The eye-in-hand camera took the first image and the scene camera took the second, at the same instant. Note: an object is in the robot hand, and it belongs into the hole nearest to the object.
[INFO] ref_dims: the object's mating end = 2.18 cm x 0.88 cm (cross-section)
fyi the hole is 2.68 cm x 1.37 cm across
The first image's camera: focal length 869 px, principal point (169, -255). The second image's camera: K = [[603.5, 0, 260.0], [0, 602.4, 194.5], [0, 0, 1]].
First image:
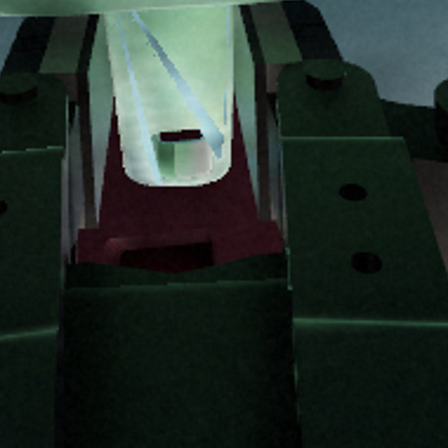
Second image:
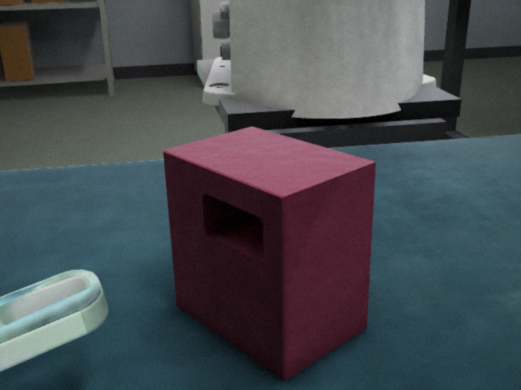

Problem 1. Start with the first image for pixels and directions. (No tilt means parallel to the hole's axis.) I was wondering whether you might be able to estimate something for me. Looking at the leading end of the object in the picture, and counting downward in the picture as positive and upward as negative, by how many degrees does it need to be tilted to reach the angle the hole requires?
-8°

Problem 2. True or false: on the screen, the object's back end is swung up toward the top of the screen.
True

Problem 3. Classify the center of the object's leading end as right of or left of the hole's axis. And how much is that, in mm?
Right, 12.7 mm

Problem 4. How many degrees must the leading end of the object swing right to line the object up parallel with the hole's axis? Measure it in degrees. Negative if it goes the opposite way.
11

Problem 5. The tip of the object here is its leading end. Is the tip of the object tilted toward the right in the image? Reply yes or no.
no

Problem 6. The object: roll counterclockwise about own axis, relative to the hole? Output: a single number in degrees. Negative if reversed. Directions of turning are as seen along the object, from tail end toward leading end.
1

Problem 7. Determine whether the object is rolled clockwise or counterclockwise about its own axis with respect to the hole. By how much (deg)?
Counterclockwise, 1 degree

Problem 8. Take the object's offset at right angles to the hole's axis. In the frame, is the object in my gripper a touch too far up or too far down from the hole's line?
up
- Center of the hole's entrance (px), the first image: (158, 266)
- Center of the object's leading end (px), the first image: (179, 167)
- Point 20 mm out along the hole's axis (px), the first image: (137, 249)
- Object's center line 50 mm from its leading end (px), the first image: (174, 47)
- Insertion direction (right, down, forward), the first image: [0.22, 0.63, 0.75]
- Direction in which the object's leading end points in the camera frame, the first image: [0.03, 0.74, 0.67]
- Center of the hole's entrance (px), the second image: (231, 226)
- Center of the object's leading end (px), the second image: (102, 289)
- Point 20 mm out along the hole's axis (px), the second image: (174, 249)
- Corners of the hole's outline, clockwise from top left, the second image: (202, 192), (262, 218), (263, 263), (204, 233)
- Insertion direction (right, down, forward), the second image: [0.74, -0.27, 0.62]
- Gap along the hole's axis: 35.5 mm
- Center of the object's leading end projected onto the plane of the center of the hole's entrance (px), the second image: (205, 247)
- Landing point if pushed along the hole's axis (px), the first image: (209, 205)
